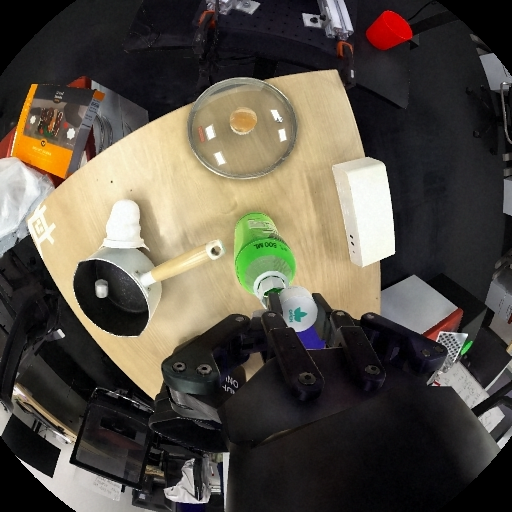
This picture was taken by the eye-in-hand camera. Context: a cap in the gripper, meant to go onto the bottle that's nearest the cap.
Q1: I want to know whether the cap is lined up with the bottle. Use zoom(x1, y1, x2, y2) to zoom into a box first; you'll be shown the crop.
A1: zoom(250, 250, 350, 350)
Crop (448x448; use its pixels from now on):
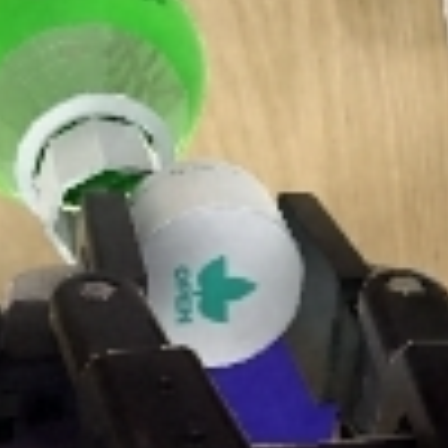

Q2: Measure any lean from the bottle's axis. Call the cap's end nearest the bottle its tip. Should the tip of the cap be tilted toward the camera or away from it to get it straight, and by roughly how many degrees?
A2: Toward the camera, 11°

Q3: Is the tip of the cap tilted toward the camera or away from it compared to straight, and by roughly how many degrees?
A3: Away from the camera, 11°
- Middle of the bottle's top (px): (110, 219)
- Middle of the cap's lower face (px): (196, 236)
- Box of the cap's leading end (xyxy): [112, 158, 277, 309]

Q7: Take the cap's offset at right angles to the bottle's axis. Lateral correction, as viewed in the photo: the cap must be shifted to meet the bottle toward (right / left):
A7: Left

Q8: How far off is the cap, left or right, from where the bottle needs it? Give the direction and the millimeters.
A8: 13.5 mm right
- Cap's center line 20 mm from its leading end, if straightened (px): (224, 306)
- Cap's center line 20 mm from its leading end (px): (214, 289)
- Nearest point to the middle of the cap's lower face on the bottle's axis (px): (118, 248)
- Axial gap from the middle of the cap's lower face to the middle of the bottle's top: 9.2 mm
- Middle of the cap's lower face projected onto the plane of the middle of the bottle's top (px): (184, 208)
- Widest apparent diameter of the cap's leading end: 167 px
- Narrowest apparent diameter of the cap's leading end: 148 px
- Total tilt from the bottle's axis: 11 degrees
